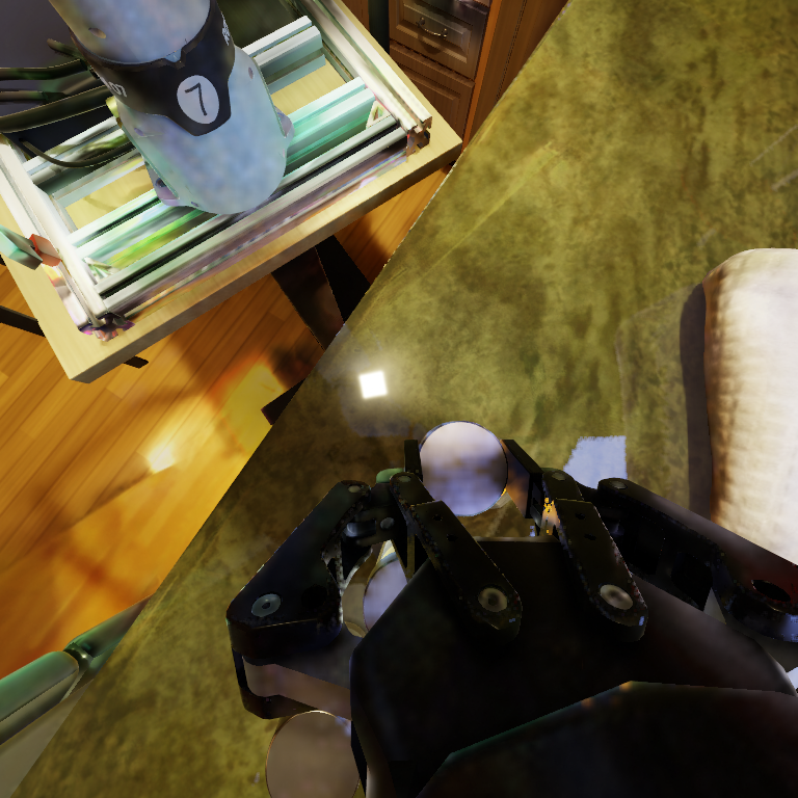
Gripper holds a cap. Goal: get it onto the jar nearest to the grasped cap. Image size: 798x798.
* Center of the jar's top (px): x=484, y=471
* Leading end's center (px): x=457, y=465
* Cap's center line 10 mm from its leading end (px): x=460, y=466
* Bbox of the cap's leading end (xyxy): [414, 421, 501, 511]
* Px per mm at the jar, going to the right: 1.9
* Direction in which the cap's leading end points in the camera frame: [0.05, 0.18, 0.98]
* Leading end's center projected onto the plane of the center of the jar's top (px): x=456, y=465
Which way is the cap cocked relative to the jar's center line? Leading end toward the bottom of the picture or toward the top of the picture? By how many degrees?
0 degrees
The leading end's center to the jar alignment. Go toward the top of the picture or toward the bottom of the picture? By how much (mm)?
Down, 3.0 mm
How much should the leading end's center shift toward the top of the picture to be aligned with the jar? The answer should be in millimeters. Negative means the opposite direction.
-3.0
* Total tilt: 3 degrees
